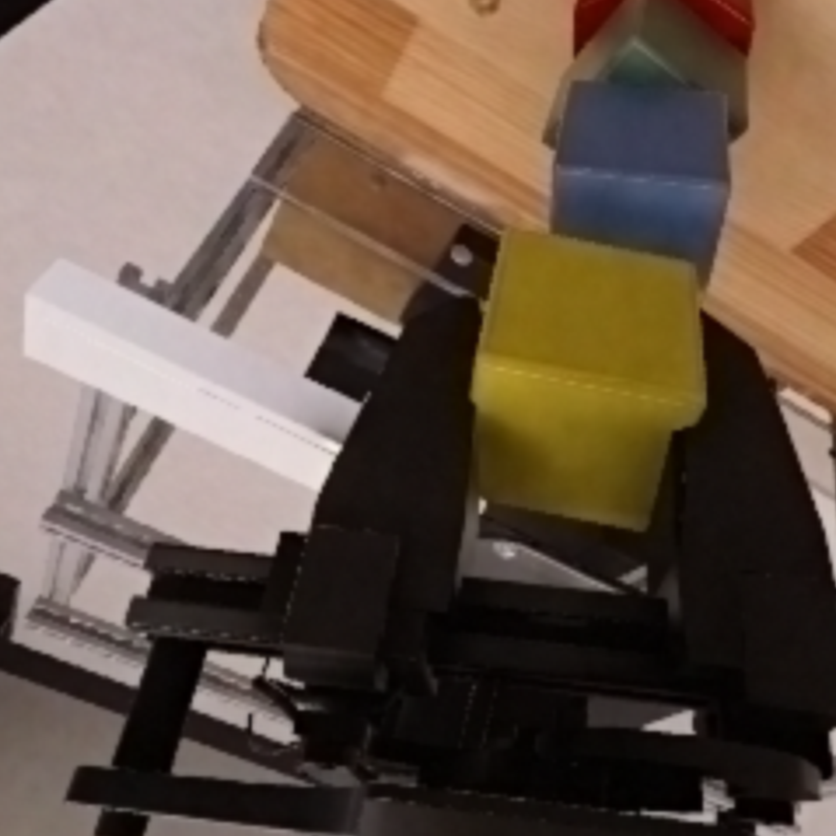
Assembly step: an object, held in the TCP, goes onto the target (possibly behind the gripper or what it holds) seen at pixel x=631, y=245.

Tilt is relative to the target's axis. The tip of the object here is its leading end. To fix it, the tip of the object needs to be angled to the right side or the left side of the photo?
It needs to be angled to the right side.
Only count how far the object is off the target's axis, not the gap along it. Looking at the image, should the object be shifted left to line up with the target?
No
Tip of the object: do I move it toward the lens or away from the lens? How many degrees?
Toward the lens, 5°
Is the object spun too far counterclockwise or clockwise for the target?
Clockwise
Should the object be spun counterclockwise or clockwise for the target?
Counterclockwise
